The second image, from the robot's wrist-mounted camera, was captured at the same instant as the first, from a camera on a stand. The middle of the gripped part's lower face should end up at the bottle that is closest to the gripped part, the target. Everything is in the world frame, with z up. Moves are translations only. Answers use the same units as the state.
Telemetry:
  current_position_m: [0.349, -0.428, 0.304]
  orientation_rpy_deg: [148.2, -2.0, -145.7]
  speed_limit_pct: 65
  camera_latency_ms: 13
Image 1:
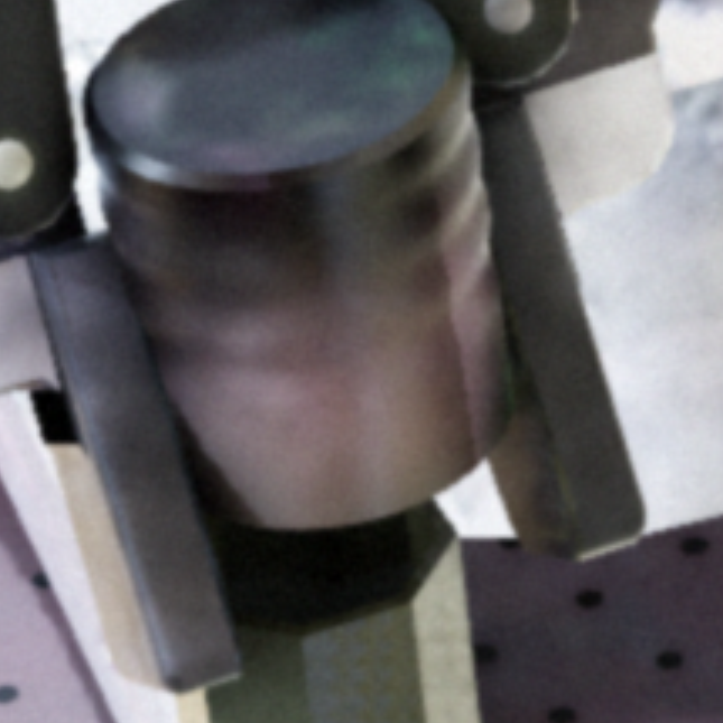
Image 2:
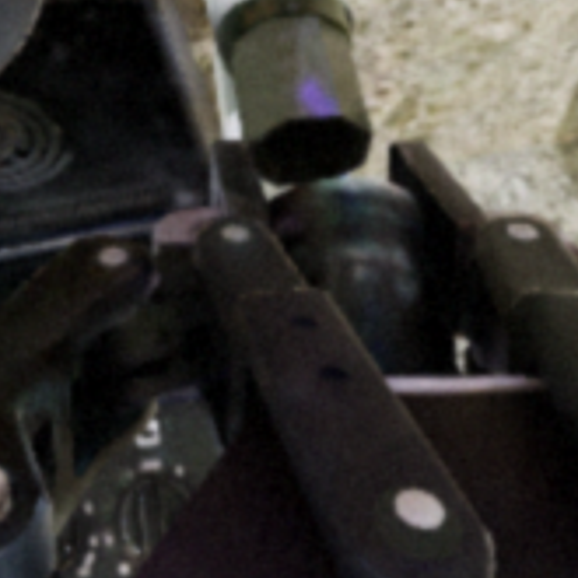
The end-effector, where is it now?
[0.349, -0.428, 0.304]
